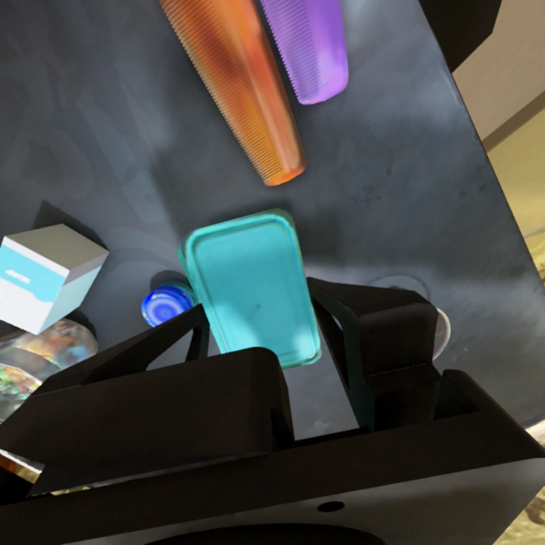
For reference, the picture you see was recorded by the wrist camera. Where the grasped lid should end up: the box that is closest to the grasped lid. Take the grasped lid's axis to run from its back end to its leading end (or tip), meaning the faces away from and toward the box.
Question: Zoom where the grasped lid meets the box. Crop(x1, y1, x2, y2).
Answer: crop(120, 140, 430, 450)
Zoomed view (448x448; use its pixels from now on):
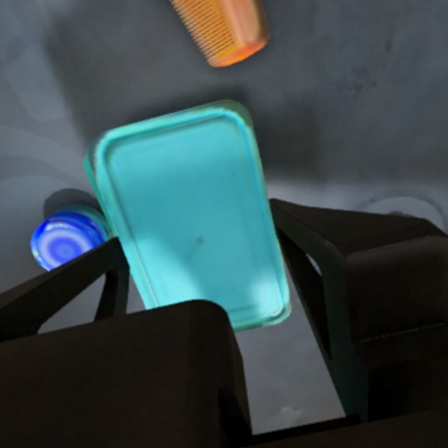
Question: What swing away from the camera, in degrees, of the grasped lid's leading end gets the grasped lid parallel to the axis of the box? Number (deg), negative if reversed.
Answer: -7
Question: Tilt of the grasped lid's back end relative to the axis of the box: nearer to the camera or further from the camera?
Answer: nearer
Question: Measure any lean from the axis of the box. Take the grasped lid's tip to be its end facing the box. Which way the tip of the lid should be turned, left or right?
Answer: It should be turned to the left.
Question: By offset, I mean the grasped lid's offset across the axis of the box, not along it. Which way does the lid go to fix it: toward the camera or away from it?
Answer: Away from the camera, 10 mm.
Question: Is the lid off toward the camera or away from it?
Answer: toward
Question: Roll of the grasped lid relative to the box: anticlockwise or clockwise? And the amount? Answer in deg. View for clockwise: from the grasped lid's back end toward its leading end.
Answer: 1° anticlockwise
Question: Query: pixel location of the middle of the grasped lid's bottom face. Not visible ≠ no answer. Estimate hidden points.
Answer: (199, 233)
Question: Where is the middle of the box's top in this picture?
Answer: (182, 234)
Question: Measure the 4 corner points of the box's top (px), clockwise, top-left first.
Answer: (74, 150), (224, 114), (265, 298), (152, 322)
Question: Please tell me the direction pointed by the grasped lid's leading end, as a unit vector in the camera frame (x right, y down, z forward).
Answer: [-0.02, -0.29, 0.96]
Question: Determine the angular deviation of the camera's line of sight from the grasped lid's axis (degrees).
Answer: 25
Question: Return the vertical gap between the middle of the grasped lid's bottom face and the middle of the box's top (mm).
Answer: 14
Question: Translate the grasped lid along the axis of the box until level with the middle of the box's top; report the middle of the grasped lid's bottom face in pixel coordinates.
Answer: (199, 218)
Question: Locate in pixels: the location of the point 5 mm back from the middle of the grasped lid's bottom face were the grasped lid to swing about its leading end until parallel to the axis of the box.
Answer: (199, 239)
